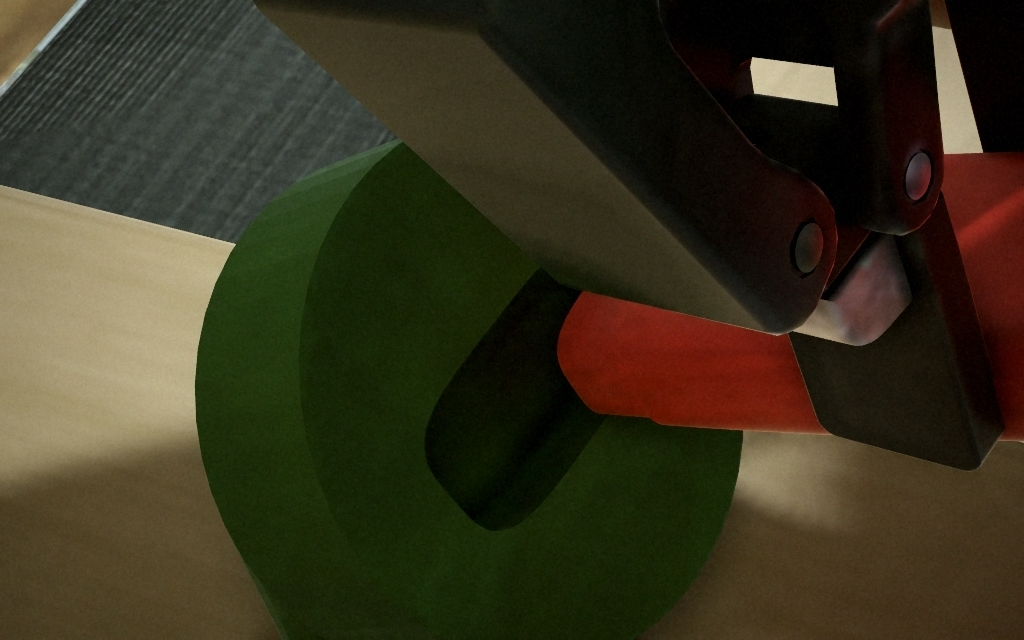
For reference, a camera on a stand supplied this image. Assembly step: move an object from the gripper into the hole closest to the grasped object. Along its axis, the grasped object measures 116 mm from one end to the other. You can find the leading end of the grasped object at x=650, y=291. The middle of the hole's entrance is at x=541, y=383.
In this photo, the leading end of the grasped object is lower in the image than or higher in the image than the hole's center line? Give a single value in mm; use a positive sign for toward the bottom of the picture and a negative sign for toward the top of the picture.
-9.6
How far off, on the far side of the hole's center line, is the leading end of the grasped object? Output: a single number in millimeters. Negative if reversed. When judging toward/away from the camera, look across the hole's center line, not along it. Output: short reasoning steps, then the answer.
Leading end at x=650, y=291, hole at x=541, y=383
Gap along the axis ≈ 5.1 mm
Pushed straight in, it lands at x=627, y=296
Its miss has a component of 102.0 px to the far side
Scale that way ≈ 5.4 px/mm
Offset = 102.0 / 5.4 = 18.9 mm
Answer: +18.9
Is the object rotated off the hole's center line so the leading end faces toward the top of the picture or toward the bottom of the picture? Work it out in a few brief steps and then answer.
Leading end at x=650, y=291
50 mm back along its center line: x=922, y=292
If it were straight, that would be at x=911, y=230
The difference has a component of 62.9 px toward the bottom of the picture
At about 8.04 px/mm, that's 62.9 / 8.04 = 7.8 mm
Its back end leans asin(7.8 / 50) = 9° that way, so its leading end points toward the top of the picture
Answer: Up
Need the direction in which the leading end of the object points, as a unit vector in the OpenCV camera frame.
[-0.63, -0.01, 0.78]
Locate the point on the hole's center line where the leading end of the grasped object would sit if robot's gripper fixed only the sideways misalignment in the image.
x=563, y=379
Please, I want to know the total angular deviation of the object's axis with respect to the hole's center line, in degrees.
9
